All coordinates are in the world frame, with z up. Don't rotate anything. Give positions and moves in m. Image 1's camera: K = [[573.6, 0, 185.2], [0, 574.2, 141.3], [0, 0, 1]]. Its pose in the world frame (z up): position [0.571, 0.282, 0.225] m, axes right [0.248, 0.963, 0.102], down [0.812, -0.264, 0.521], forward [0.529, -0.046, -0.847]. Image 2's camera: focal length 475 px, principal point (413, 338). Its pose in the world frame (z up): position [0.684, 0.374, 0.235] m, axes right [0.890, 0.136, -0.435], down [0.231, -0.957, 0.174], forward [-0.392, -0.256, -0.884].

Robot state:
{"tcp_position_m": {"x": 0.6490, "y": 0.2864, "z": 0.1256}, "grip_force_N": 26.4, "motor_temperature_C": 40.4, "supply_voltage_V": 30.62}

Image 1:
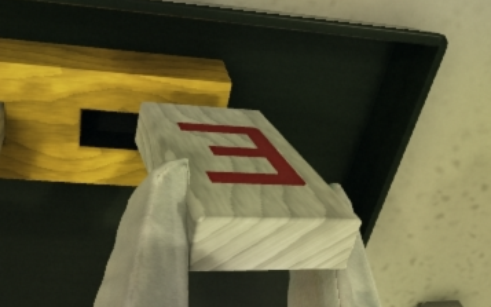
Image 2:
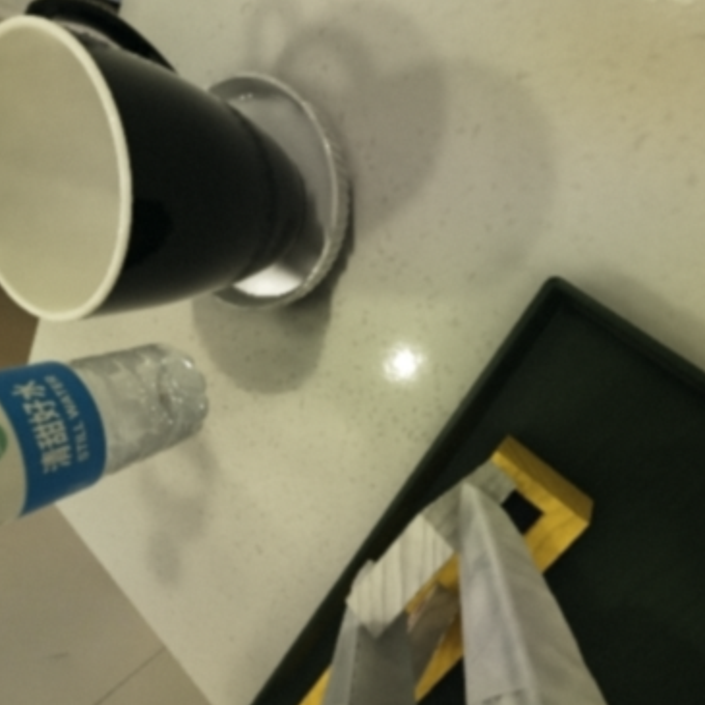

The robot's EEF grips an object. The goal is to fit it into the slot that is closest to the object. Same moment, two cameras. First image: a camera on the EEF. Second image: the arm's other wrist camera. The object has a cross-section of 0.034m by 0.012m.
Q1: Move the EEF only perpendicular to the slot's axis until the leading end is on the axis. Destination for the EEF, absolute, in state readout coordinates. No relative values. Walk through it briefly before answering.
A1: Now at {"x": 0.6490, "y": 0.2864, "z": 0.1256}
Move by {"x": 0.0085, "y": -0.0189, "z": 0.0000}
x: 0.6490 + 0.0085 = 0.6575
y: 0.2864 - 0.0189 = 0.2675
z: 0.1256 + 0.0000 = 0.1256
Answer: {"x": 0.6575, "y": 0.2675, "z": 0.1256}
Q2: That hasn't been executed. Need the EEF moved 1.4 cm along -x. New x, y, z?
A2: {"x": 0.6350, "y": 0.2864, "z": 0.1256}
